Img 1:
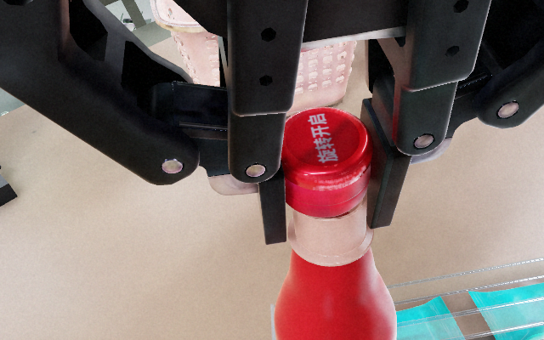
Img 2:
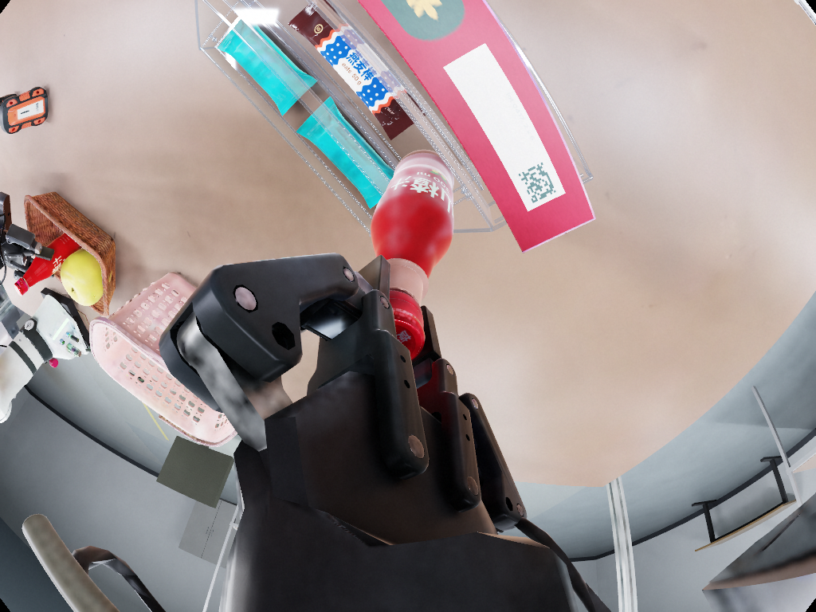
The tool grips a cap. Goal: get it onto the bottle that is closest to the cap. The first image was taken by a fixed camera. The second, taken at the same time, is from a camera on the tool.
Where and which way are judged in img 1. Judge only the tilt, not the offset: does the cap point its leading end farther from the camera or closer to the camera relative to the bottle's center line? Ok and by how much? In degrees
farther, 11°
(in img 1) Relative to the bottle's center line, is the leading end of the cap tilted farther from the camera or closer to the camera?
farther
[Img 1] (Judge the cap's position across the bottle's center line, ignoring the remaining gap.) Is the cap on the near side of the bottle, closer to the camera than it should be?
No
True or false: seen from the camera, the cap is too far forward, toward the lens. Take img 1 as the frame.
False
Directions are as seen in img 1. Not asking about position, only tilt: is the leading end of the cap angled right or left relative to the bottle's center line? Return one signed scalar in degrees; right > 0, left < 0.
-2
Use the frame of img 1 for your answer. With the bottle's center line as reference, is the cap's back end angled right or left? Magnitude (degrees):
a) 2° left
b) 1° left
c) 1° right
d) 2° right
d
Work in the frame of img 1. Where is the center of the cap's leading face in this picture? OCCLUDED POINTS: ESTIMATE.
(321, 179)
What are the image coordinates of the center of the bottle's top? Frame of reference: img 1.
(328, 192)
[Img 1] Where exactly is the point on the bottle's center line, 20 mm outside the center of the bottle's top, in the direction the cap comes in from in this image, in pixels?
(326, 140)
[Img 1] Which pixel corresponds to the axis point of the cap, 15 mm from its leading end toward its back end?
(322, 147)
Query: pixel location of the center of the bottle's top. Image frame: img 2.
(393, 307)
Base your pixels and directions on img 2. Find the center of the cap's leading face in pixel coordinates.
(390, 316)
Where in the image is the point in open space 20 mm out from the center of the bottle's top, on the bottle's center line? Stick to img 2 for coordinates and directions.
(386, 339)
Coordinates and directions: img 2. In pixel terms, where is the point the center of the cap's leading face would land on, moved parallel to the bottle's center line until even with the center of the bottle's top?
(392, 311)
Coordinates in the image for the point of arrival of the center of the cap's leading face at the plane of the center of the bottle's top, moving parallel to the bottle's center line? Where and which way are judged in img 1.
(322, 188)
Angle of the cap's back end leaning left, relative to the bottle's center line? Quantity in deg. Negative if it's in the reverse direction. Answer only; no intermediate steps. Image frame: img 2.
-7
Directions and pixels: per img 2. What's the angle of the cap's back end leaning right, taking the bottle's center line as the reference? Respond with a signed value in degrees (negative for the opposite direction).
7
